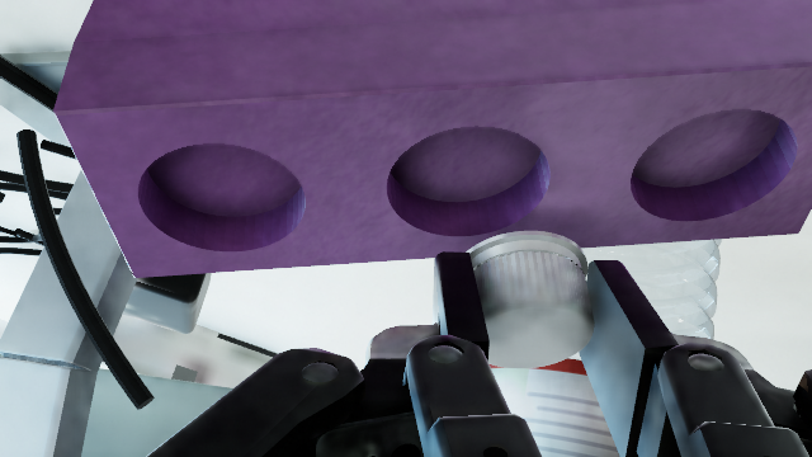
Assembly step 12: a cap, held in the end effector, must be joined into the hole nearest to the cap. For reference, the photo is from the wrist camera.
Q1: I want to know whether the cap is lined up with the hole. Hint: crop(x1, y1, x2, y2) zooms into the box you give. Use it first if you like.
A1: crop(330, 27, 760, 457)
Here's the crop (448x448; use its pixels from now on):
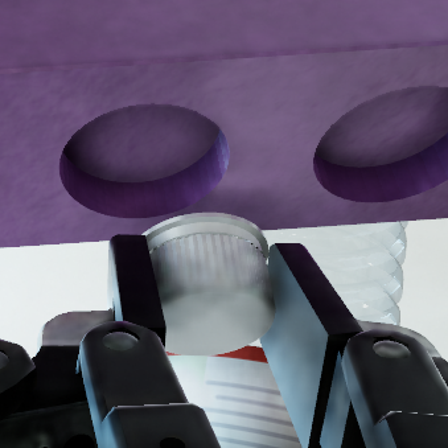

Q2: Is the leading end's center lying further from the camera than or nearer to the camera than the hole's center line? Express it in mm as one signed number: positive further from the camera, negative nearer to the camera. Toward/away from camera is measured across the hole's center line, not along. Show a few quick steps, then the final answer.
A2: Leading end at (197, 253), hole at (144, 165)
Gap along the axis ≈ 11.8 mm
Pushed straight in, it lands at (189, 206)
Its miss has a component of 48.2 px further from the camera
Scale that way ≈ 3.21 px/mm
Offset = 48.2 / 3.21 = 15.0 mm
Final answer: +15.0
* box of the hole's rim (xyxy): [59, 103, 229, 218]
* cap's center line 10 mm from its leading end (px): (204, 295)
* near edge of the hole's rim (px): (133, 105)
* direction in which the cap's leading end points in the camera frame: [-0.03, -0.78, 0.62]
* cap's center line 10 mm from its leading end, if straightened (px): (205, 295)
